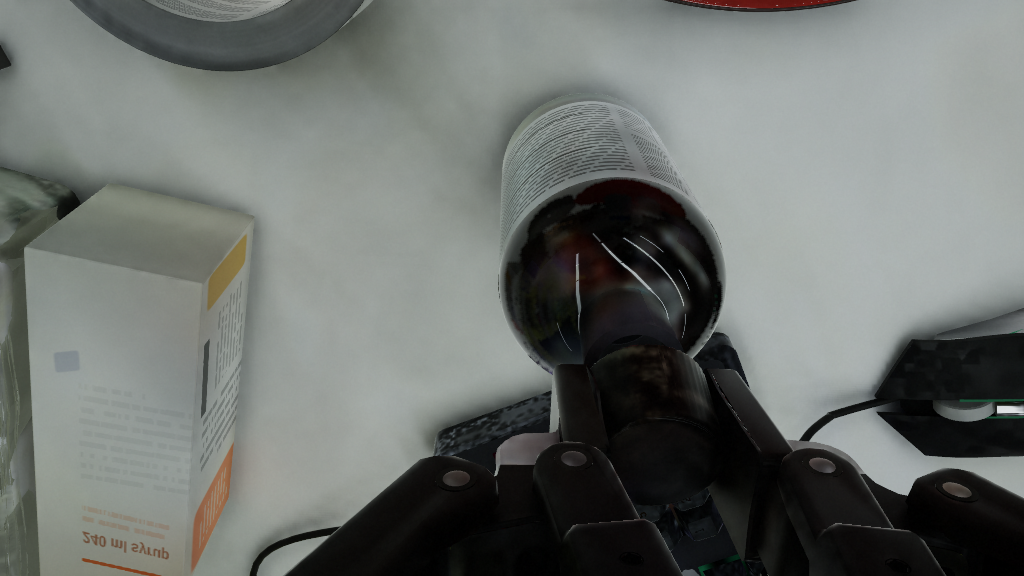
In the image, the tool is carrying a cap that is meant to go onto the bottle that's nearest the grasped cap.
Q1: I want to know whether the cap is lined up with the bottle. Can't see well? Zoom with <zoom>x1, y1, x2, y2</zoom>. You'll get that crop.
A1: <zoom>500, 300, 740, 540</zoom>
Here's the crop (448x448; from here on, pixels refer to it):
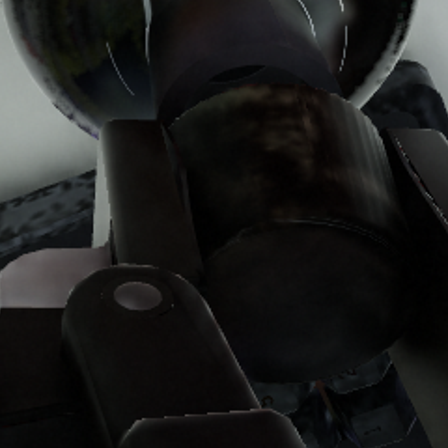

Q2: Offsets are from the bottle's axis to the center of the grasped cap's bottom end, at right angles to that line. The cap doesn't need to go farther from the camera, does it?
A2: No, it doesn't.

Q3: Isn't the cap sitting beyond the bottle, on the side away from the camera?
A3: Yes

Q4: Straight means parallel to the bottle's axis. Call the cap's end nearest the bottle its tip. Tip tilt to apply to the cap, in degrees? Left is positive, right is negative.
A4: +2°

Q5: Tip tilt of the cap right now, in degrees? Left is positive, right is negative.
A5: -2°

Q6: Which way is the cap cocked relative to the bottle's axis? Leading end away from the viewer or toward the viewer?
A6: Toward

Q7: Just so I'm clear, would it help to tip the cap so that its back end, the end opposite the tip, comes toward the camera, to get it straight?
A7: Yes

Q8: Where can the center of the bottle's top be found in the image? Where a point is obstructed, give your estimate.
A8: (251, 125)

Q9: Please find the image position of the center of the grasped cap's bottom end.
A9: (264, 170)

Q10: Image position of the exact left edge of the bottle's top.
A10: (157, 149)

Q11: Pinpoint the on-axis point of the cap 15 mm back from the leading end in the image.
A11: (285, 270)

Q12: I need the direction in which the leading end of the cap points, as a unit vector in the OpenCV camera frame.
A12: [-0.01, -0.59, 0.80]

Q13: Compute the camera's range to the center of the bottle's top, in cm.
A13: 17.2 cm

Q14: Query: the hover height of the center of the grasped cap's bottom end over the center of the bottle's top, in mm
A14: 5.5

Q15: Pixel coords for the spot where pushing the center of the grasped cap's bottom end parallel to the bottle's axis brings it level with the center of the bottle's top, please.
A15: (257, 143)

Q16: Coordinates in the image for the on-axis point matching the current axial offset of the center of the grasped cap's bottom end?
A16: (258, 152)

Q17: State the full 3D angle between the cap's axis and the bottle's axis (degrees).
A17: 9
